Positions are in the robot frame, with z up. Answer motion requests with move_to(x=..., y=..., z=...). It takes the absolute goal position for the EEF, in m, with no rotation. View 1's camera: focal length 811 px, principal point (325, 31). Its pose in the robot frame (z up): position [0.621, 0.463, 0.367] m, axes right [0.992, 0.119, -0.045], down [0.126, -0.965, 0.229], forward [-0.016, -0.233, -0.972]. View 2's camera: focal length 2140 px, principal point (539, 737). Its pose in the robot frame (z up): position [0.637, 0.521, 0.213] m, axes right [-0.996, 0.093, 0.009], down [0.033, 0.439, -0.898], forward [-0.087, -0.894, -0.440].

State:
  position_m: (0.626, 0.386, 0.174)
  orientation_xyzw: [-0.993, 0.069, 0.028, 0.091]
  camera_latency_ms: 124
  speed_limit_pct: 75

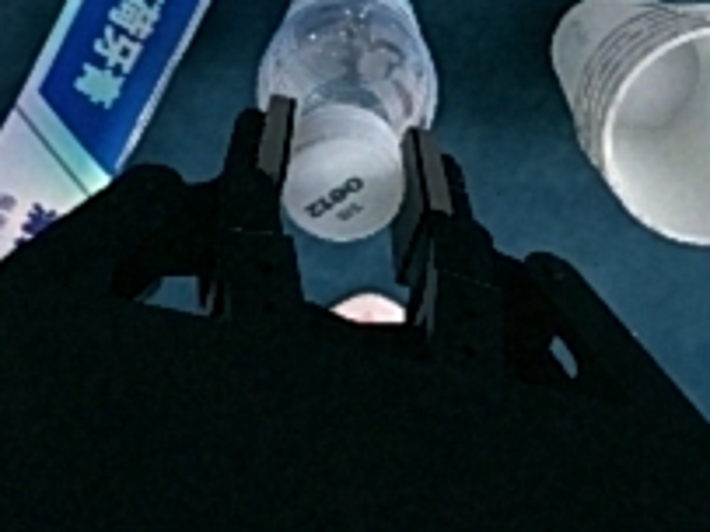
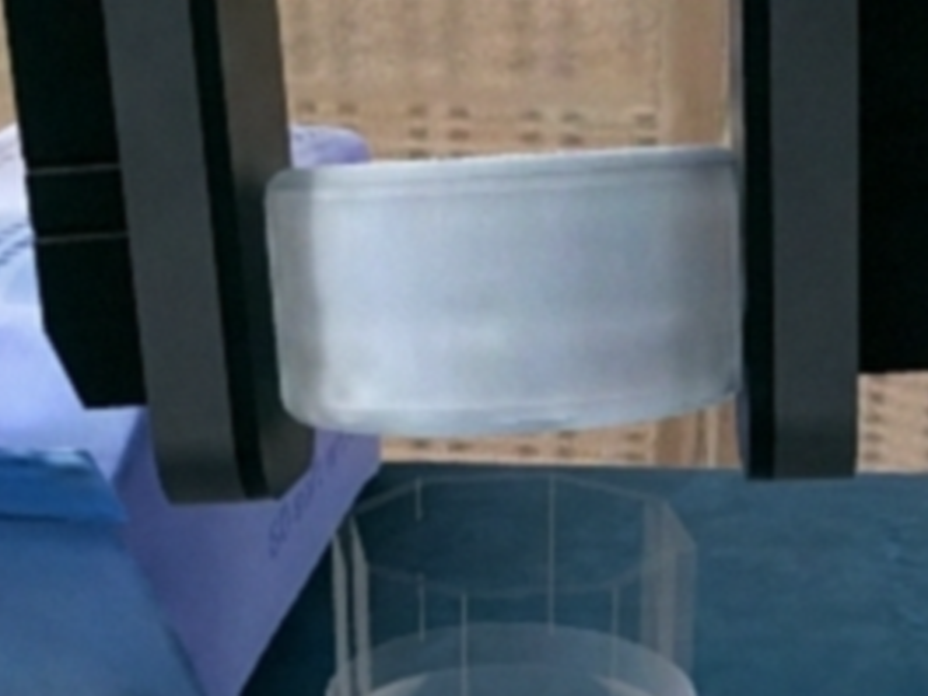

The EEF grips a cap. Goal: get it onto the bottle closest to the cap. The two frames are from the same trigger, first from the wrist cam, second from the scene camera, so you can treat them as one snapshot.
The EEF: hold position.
move_to(x=0.626, y=0.386, z=0.174)
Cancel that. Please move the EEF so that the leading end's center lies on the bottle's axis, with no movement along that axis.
move_to(x=0.626, y=0.386, z=0.174)
